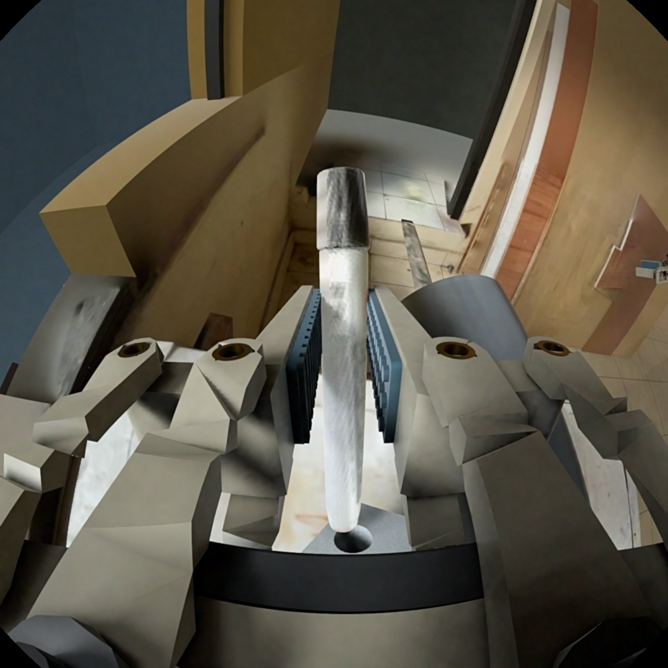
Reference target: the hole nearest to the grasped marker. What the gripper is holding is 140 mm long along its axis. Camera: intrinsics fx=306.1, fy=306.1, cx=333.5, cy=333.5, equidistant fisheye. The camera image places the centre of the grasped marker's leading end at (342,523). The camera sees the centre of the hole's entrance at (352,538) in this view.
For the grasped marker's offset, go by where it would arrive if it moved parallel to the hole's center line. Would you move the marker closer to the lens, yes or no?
Yes

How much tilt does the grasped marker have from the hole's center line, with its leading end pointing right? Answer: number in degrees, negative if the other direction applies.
-1

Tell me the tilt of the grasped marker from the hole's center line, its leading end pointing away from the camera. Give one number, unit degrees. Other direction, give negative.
+1

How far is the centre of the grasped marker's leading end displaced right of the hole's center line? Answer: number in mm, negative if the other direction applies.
-4.4

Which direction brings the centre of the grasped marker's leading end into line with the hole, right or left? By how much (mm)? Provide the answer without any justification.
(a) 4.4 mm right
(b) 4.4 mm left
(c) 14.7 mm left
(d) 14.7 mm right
a
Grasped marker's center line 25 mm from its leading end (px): (343,483)
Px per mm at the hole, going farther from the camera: 1.6
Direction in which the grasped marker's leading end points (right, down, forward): [0.01, 0.98, 0.21]
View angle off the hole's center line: 40°

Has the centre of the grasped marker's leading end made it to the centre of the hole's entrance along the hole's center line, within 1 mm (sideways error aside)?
No
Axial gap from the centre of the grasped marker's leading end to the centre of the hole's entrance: 7.8 mm
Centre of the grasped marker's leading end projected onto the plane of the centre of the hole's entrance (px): (343,533)
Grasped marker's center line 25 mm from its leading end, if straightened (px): (342,483)
